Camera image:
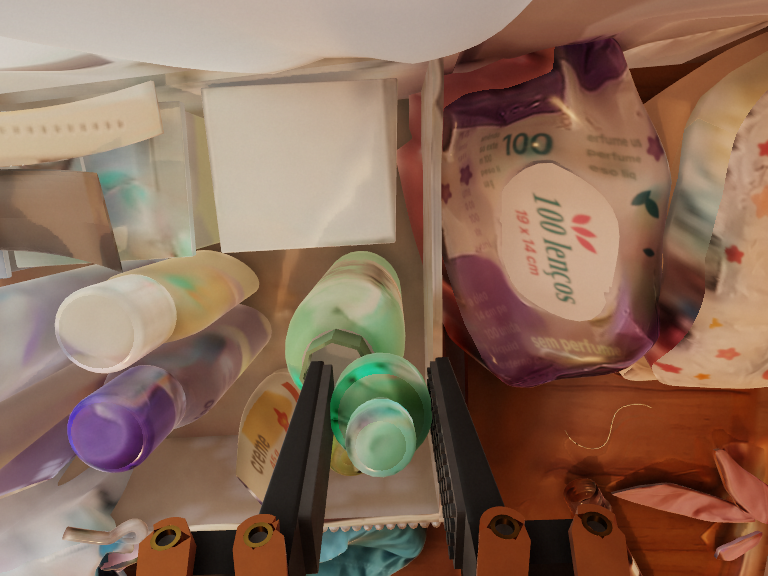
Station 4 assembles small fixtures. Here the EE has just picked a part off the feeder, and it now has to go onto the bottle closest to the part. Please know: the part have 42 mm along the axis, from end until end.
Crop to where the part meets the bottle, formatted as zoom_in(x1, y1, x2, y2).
zoom_in(200, 260, 500, 560)
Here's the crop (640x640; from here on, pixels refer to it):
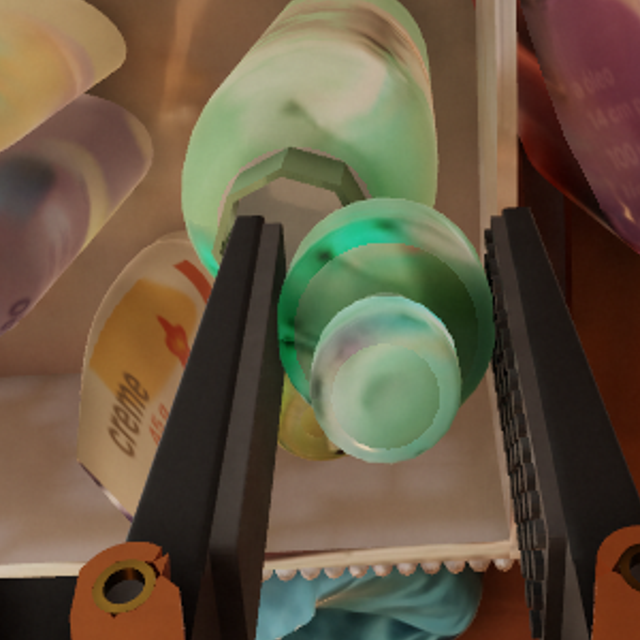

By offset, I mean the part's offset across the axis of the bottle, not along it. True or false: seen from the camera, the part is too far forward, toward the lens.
False

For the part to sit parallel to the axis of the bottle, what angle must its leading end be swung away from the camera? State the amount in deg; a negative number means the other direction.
-7

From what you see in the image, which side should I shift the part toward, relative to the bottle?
The left

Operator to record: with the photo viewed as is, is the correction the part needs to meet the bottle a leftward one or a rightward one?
Leftward

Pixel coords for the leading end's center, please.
(386, 296)

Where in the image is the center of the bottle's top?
(291, 245)

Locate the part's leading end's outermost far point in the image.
(368, 393)

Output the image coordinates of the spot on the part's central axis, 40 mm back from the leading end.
(385, 390)

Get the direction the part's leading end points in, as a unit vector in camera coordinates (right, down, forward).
[0.00, -0.08, 1.00]

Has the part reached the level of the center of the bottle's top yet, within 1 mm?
no

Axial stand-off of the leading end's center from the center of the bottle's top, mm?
11.8 mm

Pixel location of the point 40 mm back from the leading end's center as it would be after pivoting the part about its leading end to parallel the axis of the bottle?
(378, 424)

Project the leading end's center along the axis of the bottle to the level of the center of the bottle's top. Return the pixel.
(387, 269)

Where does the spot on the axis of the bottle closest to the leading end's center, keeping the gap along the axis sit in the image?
(283, 270)
